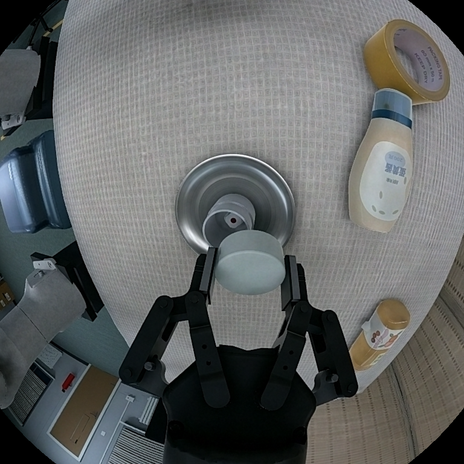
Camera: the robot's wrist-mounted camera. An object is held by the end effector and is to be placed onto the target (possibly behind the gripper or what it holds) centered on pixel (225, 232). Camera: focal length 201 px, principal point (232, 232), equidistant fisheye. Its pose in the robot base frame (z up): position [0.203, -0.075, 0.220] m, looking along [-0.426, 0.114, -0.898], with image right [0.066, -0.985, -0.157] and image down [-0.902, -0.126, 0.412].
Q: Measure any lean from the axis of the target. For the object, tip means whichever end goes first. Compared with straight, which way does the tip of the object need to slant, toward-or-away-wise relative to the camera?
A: Away from the camera
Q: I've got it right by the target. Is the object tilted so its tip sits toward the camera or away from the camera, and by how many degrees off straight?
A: Tip toward the camera, 14°
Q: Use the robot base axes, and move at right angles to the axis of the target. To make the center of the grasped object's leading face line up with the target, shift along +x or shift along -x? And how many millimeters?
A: +x, 3.0 mm
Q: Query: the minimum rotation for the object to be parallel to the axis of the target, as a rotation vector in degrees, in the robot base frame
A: [-5, 15, 0]
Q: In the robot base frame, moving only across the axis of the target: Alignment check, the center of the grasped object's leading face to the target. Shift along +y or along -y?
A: +y
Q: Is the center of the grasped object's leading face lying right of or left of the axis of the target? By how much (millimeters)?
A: Right, 25.5 mm
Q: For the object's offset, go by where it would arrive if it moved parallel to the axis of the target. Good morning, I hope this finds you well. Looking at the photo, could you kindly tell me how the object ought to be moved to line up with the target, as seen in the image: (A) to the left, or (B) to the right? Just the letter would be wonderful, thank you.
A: A
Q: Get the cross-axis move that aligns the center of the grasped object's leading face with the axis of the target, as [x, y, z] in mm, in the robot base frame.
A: [3.0, 25.4, 0.0]
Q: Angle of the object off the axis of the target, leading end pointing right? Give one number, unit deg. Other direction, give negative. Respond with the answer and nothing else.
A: -7
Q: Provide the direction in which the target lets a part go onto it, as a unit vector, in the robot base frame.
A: [0.00, 0.00, -1.00]
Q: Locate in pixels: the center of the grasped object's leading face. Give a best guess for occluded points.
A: (250, 254)
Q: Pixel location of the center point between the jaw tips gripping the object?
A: (250, 262)
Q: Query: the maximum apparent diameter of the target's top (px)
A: 49 px
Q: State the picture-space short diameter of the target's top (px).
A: 43 px
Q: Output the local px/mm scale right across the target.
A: 1.1
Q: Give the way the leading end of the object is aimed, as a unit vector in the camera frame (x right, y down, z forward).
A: [0.09, -0.64, 0.76]
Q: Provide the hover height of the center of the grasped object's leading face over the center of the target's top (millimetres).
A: 28.1 mm
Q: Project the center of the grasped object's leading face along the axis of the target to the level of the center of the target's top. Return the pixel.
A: (252, 239)
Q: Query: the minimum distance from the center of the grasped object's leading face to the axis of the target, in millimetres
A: 25.6 mm
